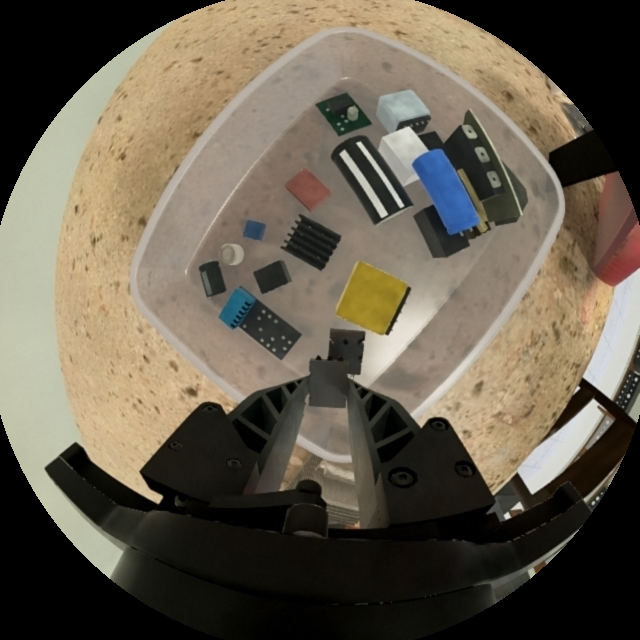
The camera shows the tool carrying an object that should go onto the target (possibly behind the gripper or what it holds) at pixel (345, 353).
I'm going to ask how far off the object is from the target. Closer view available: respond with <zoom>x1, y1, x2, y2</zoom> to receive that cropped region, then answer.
<zoom>290, 290, 430, 430</zoom>
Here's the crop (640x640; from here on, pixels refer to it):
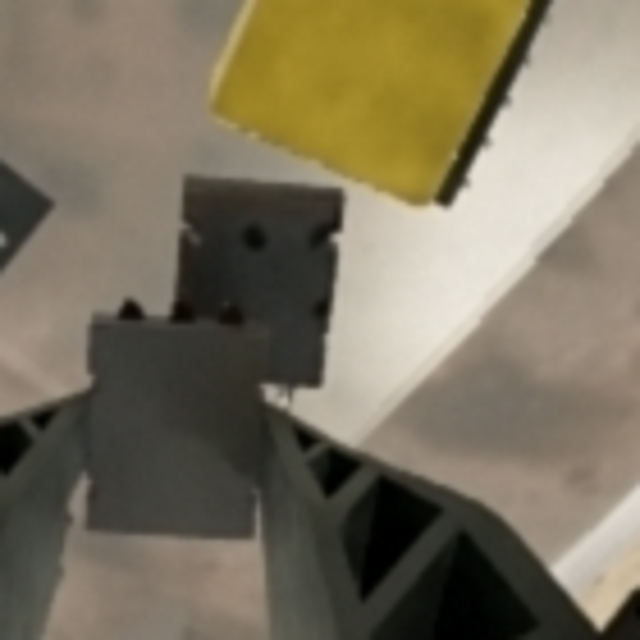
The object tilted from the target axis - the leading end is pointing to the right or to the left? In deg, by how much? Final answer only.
Left, 1 degree
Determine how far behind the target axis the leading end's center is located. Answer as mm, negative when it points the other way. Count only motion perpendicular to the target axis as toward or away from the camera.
+11
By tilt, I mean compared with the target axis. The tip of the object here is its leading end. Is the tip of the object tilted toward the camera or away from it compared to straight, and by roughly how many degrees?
Away from the camera, 6°
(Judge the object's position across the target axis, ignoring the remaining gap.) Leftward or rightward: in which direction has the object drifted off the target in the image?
Leftward
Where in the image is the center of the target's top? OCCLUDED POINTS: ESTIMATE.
(254, 291)
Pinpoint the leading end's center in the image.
(176, 421)
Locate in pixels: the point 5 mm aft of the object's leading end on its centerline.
(174, 438)
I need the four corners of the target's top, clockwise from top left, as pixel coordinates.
(181, 184), (347, 197), (322, 391), (167, 378)
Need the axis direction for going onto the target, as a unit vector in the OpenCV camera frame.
[0.10, -0.24, 0.97]
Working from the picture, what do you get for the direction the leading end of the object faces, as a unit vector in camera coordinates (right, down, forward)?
[0.08, -0.13, 0.99]
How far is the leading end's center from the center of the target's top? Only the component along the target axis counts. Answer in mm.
13 mm
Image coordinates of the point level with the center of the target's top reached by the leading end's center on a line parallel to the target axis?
(183, 371)
